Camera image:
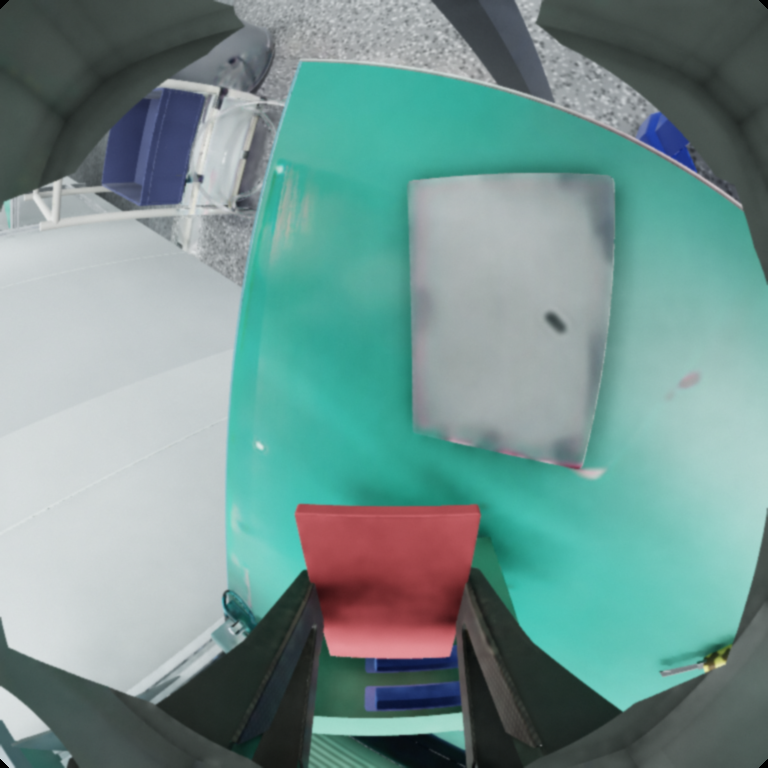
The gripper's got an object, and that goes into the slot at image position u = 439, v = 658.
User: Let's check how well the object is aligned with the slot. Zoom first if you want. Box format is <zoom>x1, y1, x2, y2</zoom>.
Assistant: <zoom>160, 340, 520, 700</zoom>
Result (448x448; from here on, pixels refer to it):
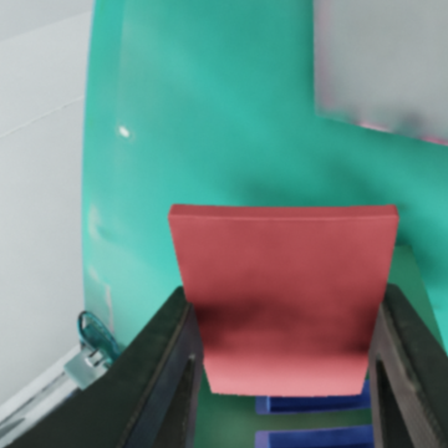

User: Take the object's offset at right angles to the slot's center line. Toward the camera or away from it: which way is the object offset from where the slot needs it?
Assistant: Toward

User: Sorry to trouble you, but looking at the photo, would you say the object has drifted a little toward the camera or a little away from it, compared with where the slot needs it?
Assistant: toward

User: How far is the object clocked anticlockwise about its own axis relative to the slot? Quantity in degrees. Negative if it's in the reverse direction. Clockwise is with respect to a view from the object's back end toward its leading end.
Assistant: -3

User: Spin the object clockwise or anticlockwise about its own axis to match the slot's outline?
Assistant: anticlockwise
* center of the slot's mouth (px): (347, 395)
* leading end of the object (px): (286, 391)
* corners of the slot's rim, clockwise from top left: (267, 387), (421, 374), (427, 398), (267, 412)
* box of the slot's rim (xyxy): [267, 374, 427, 412]
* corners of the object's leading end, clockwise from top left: (213, 381), (360, 383), (361, 395), (211, 393)
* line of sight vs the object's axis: 26°
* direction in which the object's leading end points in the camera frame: [0.02, 0.93, 0.37]

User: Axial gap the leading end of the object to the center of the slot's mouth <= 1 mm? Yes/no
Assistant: no
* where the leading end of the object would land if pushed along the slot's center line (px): (286, 398)
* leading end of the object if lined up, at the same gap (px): (349, 388)
